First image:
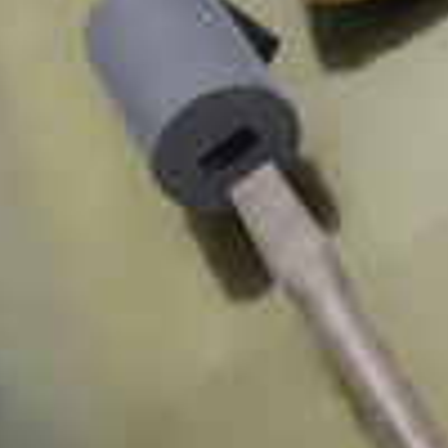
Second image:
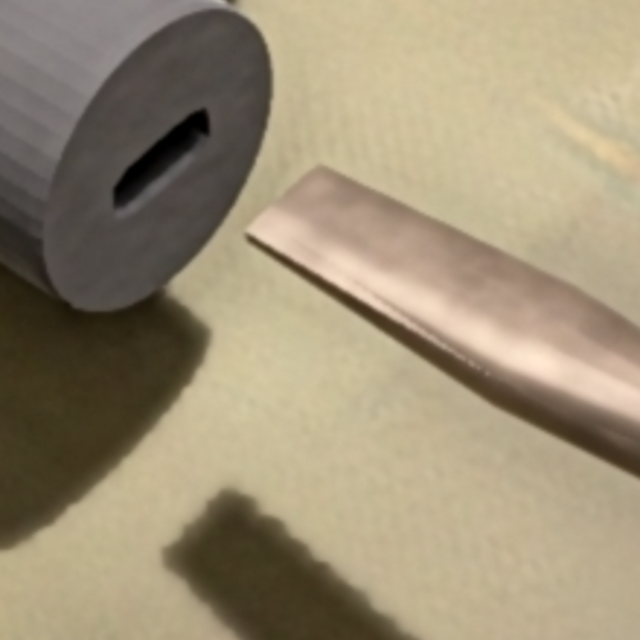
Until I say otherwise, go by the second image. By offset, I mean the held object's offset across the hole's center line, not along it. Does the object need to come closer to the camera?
No.
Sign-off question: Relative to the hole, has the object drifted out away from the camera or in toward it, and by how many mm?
In toward the camera, 1 mm
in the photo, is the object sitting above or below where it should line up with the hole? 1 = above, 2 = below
1
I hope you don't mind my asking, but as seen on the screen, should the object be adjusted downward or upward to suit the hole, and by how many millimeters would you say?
Downward, 2 mm
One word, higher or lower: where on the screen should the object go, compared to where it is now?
lower
